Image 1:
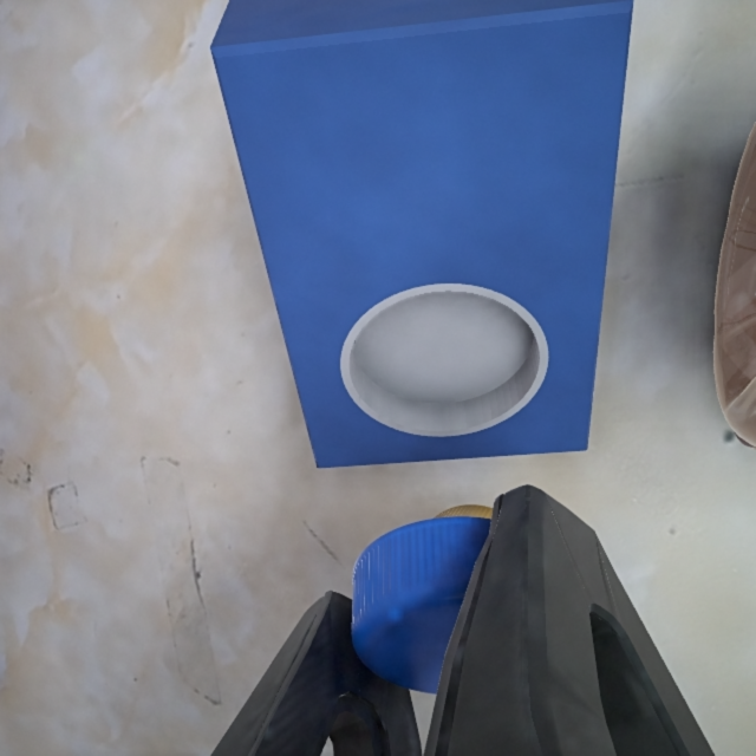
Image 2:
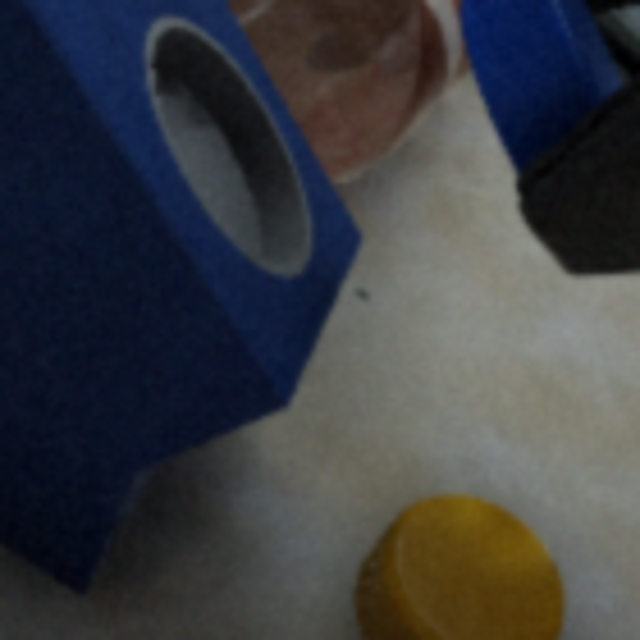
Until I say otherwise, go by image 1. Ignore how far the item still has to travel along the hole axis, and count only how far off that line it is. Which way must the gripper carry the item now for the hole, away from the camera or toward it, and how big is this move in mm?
Toward the camera, 11.2 mm.
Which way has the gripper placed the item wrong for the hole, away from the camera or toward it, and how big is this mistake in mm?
Away from the camera, 11.2 mm.
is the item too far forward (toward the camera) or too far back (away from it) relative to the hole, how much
too far back, 11.2 mm
